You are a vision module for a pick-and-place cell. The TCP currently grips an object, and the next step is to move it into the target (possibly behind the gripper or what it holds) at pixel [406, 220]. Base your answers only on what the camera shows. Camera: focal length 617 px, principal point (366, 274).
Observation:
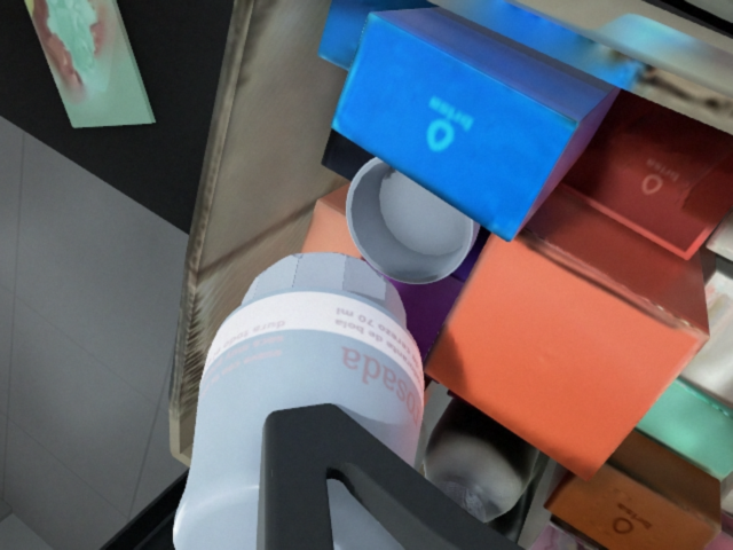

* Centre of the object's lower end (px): (324, 316)
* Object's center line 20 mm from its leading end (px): (317, 366)
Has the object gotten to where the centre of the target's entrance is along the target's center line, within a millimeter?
No
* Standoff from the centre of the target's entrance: 73.9 mm
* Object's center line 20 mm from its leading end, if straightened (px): (285, 349)
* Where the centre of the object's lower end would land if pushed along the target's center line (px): (422, 234)
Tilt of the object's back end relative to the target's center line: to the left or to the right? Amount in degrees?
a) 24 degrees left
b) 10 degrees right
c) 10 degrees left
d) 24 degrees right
d
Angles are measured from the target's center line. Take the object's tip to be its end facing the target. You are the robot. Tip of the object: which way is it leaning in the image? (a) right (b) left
b
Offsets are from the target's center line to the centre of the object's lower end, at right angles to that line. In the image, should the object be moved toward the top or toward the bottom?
Top
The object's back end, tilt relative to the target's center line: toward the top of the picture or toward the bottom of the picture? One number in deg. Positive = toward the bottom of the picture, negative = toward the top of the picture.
11
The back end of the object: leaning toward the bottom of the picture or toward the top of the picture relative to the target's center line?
Down
